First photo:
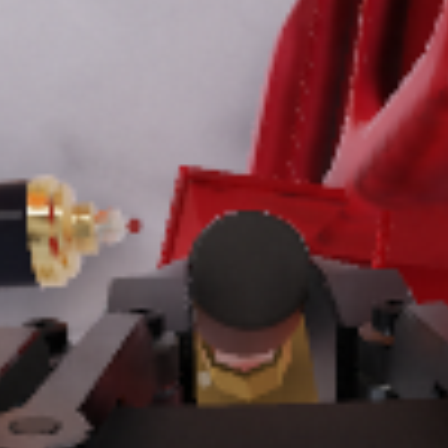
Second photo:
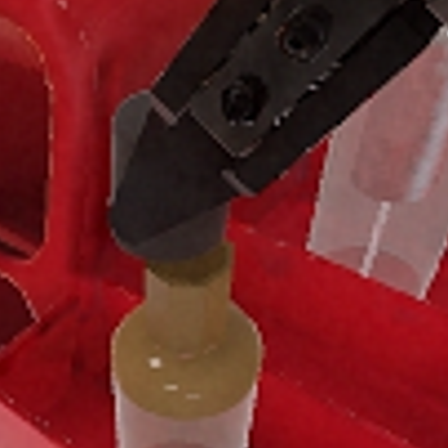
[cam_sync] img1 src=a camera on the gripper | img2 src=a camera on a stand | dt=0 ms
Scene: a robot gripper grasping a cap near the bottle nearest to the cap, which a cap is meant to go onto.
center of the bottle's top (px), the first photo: (243, 334)
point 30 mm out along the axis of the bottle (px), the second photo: (196, 111)
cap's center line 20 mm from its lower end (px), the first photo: (249, 272)
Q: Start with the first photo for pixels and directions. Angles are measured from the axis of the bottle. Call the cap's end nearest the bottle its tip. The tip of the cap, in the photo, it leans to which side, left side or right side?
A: left
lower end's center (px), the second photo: (167, 228)
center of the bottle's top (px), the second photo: (189, 256)
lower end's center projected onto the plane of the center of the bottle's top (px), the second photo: (166, 246)
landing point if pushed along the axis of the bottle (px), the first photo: (246, 308)
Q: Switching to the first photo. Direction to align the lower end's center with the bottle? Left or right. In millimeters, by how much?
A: left, 1.4 mm
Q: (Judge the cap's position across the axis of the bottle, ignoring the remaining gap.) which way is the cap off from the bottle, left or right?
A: right
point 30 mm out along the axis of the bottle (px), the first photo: (235, 289)
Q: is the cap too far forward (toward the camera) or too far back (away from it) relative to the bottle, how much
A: too far back, 5.1 mm
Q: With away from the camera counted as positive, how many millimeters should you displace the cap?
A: -5.1 mm
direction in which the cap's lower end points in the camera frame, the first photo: [0.02, 0.48, 0.88]
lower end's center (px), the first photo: (245, 301)
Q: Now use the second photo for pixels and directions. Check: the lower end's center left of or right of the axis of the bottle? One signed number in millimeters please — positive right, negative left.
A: -4.4
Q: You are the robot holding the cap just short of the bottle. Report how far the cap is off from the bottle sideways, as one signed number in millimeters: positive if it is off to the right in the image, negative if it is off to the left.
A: -4.4 mm
